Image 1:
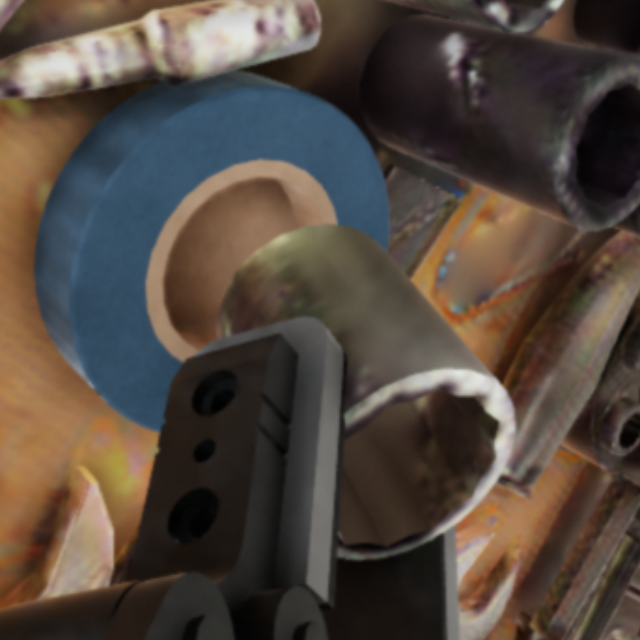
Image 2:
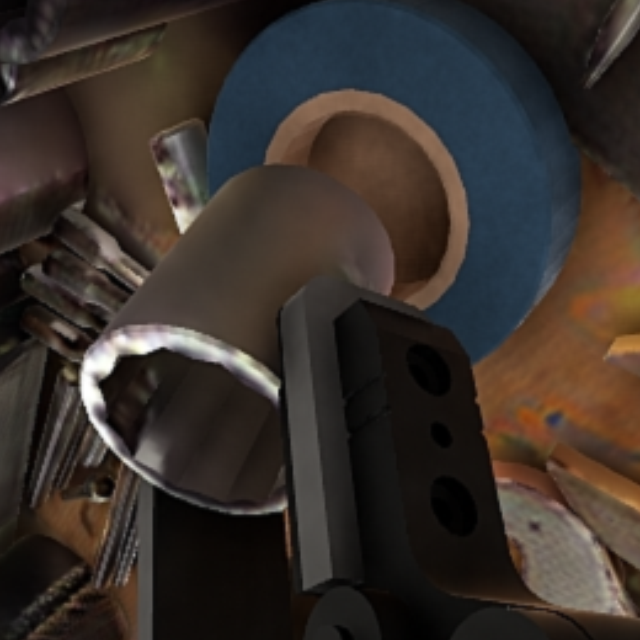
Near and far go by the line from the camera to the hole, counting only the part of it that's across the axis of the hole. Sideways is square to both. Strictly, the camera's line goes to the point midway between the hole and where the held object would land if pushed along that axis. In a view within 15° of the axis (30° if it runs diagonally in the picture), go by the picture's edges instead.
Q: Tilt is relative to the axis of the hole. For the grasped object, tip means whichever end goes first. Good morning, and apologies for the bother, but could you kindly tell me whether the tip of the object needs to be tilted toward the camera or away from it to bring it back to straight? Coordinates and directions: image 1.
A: Toward
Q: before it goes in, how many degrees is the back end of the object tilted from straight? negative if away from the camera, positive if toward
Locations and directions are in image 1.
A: +4°
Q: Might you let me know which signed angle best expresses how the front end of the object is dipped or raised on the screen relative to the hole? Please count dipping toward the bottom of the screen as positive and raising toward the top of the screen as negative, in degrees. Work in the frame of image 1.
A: -17°
